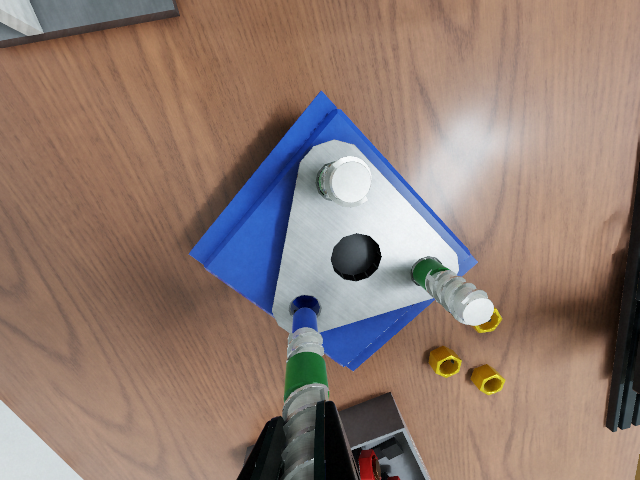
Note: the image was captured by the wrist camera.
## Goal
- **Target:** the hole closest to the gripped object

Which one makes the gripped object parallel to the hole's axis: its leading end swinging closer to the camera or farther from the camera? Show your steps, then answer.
Leading end at (304, 315)
50 mm back along its center line: (306, 388)
If it were straight, that would be at (303, 383)
The difference has a component of 4.8 px farther from the camera
At about 1.7 px/mm, that's 4.8 / 1.7 = 2.8 mm
Its back end leans asin(2.8 / 50) = 3° that way, so its leading end points closer to the camera
Final answer: farther
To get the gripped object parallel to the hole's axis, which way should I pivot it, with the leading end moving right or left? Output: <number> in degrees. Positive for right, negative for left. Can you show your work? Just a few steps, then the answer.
Leading end at (304, 315)
50 mm back along its center line: (306, 388)
If it were straight, that would be at (303, 383)
The difference has a component of 3.1 px right
At about 2.21 px/mm, that's 3.1 / 2.21 = 1.4 mm
Its back end leans asin(1.4 / 50) = 2° that way, so its leading end points left
Final answer: +2
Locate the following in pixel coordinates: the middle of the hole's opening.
(305, 309)
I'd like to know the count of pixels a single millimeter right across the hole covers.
1.4
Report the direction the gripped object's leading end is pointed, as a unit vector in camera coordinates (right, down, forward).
[-0.08, -0.33, 0.94]
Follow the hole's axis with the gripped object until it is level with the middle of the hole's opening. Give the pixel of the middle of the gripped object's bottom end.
(304, 307)
